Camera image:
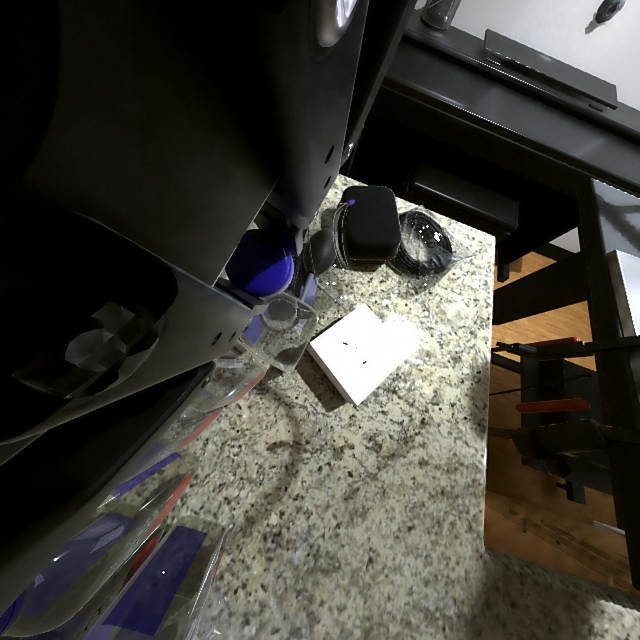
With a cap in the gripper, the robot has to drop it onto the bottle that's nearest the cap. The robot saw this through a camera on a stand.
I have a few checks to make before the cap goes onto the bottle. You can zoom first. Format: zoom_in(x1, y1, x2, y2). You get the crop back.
zoom_in(180, 230, 320, 370)
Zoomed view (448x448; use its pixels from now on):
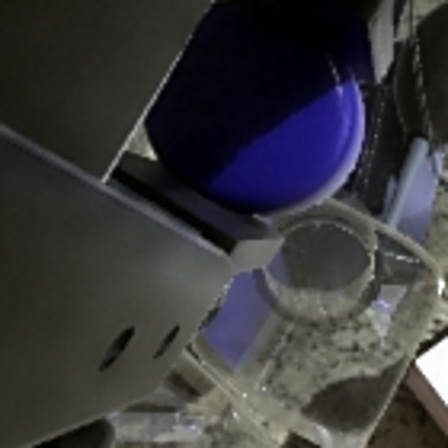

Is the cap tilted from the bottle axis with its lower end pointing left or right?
right

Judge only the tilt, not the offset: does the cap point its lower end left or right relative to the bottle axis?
right

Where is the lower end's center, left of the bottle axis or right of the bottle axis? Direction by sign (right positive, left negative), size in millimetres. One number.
-5.5

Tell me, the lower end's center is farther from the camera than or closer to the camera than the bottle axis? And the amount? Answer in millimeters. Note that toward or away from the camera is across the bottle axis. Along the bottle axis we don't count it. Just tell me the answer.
7.0 mm farther

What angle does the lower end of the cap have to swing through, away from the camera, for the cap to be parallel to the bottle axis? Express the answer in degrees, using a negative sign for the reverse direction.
-22.3

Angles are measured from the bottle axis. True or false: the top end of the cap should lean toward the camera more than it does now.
False
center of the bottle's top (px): (317, 237)
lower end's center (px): (271, 123)
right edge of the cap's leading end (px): (364, 114)
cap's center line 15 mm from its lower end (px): (252, 108)
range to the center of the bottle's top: 14.6 cm
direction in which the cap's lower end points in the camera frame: [-0.08, -0.10, 0.99]
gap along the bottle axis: 35.7 mm
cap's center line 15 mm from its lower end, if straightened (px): (261, 68)
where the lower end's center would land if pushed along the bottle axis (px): (287, 210)
